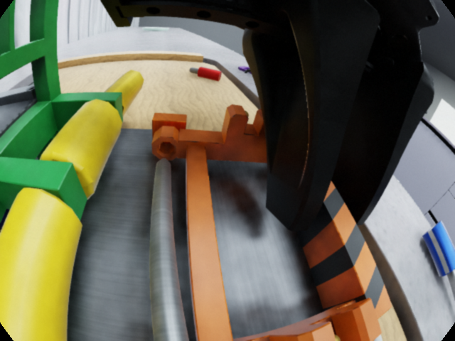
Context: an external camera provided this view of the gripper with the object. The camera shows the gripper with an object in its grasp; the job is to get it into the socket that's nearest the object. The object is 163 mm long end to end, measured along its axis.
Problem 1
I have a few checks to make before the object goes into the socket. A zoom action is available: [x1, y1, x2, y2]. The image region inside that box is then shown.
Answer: [110, 120, 210, 220]
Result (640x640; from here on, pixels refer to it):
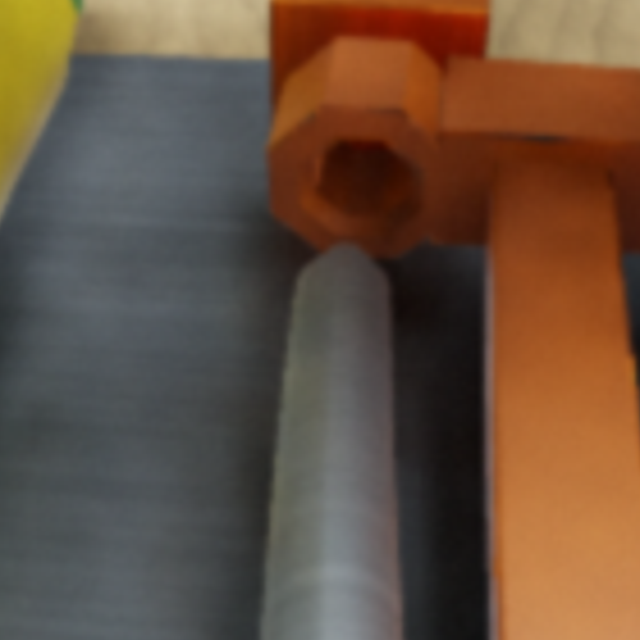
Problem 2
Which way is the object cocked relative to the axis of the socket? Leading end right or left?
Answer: left
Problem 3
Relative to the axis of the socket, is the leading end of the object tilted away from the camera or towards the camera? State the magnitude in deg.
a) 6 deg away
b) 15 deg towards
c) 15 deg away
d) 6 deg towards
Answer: c
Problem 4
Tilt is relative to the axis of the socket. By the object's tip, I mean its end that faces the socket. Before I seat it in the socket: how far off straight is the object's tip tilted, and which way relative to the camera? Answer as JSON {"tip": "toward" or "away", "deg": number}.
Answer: {"tip": "away", "deg": 15}
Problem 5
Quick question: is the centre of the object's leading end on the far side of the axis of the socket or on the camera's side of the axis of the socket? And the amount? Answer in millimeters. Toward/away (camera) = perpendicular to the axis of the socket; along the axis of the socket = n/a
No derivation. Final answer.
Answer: 2 mm to the far side
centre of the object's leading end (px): (345, 258)
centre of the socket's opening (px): (360, 187)
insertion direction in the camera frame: [-0.16, -0.69, 0.70]
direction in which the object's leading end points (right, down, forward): [-0.26, -0.49, 0.83]
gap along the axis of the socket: 5 mm
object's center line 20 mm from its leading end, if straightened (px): (316, 497)
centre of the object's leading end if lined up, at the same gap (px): (353, 232)
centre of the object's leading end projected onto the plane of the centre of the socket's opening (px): (352, 212)
